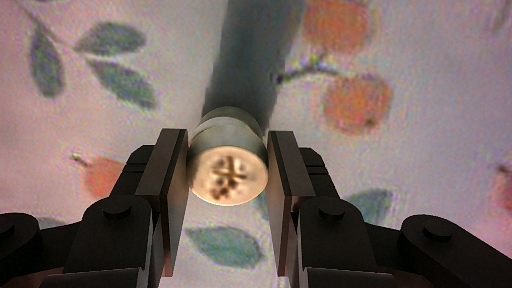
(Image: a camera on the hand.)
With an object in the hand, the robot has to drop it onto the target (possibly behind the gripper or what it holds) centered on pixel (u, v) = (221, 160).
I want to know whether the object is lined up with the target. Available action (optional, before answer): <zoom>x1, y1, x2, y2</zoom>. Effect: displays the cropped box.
<zoom>150, 60, 330, 240</zoom>
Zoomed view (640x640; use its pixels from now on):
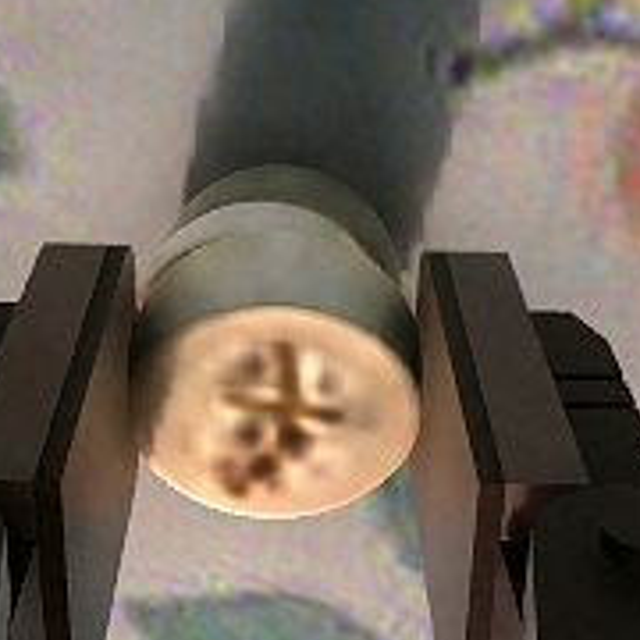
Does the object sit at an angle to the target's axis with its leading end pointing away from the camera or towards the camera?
Towards
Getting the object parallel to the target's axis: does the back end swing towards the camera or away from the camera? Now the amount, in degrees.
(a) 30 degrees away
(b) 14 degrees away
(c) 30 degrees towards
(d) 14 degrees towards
d
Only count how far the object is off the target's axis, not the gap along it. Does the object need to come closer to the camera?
No.
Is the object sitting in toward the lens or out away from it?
in
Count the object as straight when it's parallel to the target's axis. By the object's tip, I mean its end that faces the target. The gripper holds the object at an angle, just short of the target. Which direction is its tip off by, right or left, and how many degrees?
Left, 9 degrees
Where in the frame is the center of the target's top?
(254, 356)
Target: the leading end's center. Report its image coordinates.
(276, 340)
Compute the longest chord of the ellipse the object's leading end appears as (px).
282 px
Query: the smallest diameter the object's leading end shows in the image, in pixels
219 px
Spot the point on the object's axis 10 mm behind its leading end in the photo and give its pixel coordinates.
(275, 418)
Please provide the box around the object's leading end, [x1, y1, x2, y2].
[134, 224, 416, 443]
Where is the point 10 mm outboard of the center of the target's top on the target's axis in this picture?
(241, 402)
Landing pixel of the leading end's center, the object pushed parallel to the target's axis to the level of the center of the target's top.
(284, 309)
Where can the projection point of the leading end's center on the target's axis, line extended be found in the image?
(245, 388)
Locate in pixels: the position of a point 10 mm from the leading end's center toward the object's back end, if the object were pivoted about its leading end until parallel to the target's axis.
(263, 388)
